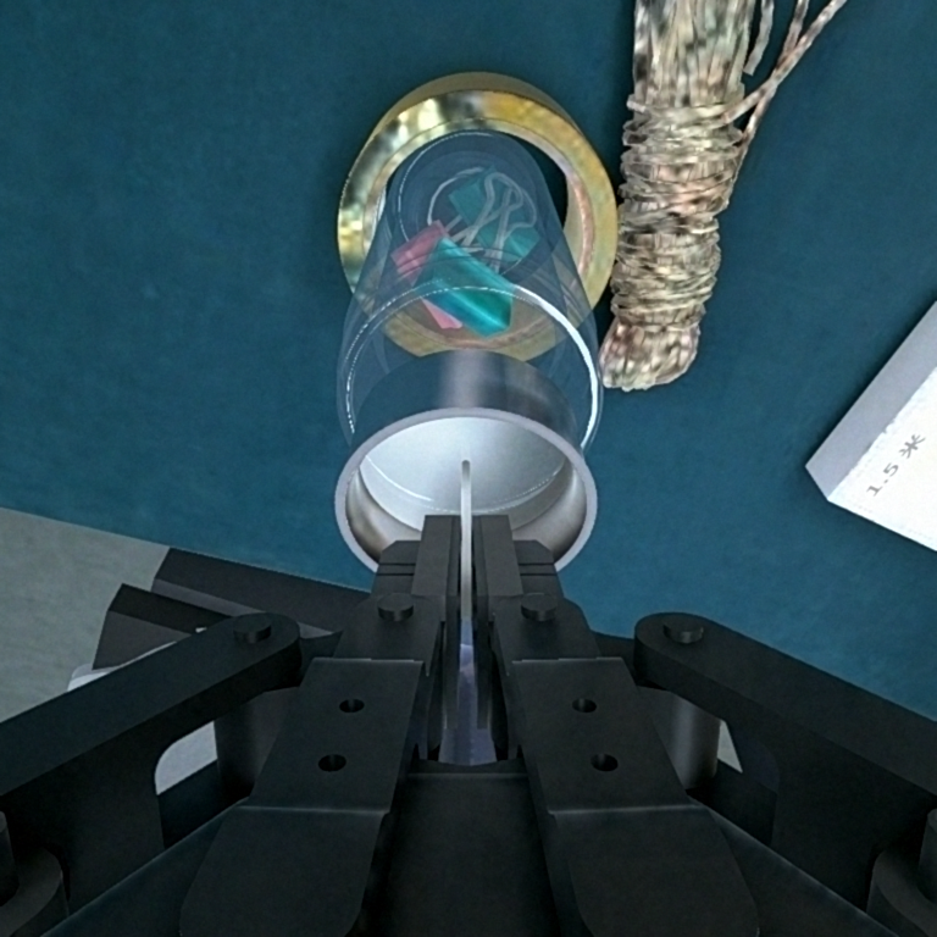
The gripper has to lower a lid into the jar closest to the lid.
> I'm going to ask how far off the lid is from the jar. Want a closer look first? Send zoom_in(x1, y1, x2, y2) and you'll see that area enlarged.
zoom_in(210, 190, 760, 740)
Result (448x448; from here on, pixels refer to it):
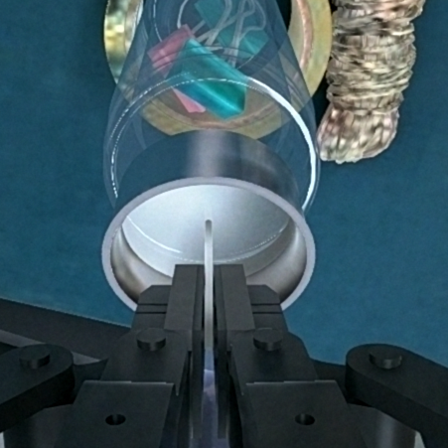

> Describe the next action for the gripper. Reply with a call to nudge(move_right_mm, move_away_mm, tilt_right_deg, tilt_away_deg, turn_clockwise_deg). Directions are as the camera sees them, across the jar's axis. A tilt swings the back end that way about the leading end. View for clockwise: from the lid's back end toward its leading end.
nudge(1.0, -0.5, 0, -11, 0)
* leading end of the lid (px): (208, 205)
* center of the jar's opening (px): (211, 175)
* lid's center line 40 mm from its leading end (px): (208, 321)

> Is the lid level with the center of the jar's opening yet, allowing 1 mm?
no
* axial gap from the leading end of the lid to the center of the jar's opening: 16.6 mm
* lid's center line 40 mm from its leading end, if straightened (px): (208, 296)
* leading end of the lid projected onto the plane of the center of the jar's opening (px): (208, 177)
